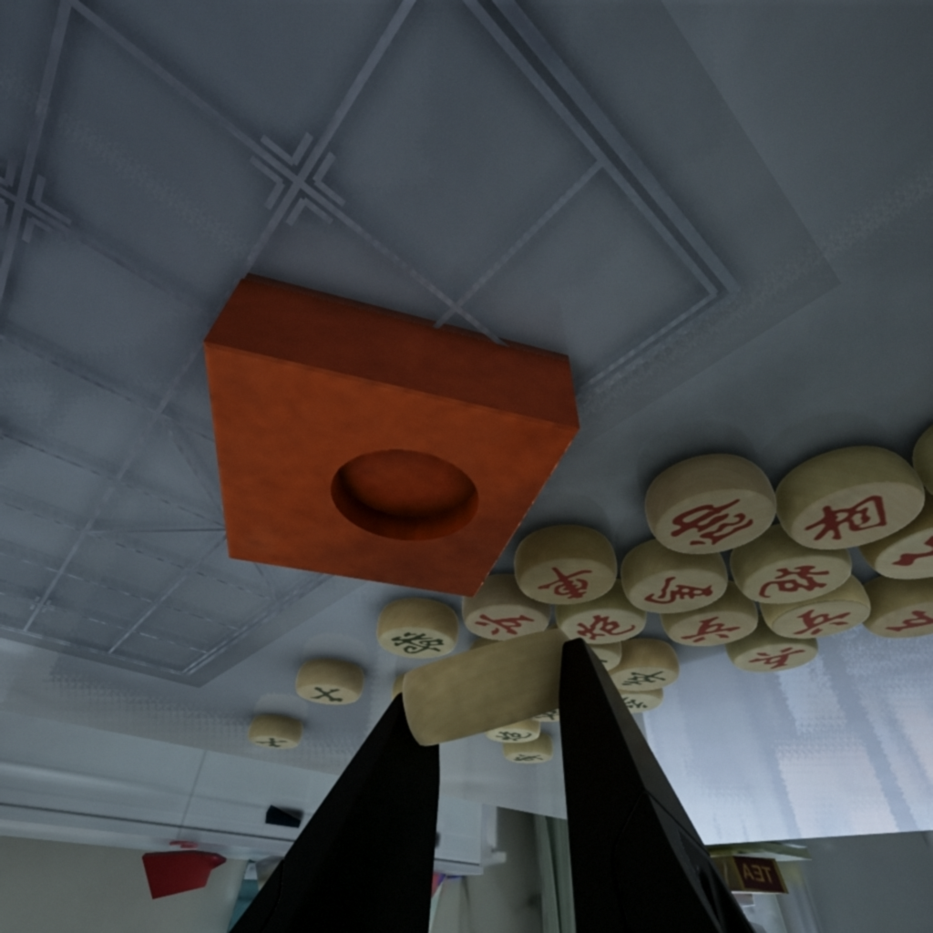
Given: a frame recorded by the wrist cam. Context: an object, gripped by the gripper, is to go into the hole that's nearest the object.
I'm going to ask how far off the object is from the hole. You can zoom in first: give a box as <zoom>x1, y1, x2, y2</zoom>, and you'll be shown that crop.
<zoom>130, 310, 710, 890</zoom>
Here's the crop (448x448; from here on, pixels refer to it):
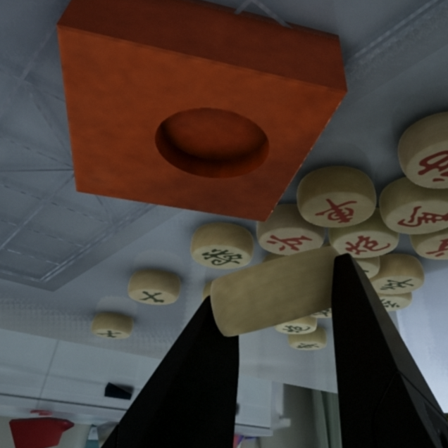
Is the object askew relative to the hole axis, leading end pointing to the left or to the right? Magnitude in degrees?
18° left
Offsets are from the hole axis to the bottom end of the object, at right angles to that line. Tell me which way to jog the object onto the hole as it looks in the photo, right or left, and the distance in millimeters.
Left, 20.4 millimeters
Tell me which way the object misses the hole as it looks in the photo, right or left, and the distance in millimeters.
Right, 20.4 millimeters
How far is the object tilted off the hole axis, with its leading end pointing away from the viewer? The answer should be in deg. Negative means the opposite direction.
-17
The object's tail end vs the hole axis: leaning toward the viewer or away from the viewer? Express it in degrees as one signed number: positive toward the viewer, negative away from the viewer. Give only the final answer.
-17
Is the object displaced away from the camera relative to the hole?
Yes
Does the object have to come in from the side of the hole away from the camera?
Yes
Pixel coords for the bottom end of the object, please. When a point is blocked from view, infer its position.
(273, 264)
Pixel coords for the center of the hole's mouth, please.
(212, 146)
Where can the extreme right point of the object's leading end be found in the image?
(333, 247)
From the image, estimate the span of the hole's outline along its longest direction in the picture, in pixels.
115
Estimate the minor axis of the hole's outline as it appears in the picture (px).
69
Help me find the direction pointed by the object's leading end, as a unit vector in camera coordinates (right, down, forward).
[-0.26, -0.89, 0.38]
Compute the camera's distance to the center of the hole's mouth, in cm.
13.4 cm
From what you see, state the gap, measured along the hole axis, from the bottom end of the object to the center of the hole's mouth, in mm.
37.2
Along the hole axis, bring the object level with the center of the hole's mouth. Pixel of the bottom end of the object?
(274, 153)
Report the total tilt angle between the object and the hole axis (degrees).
24
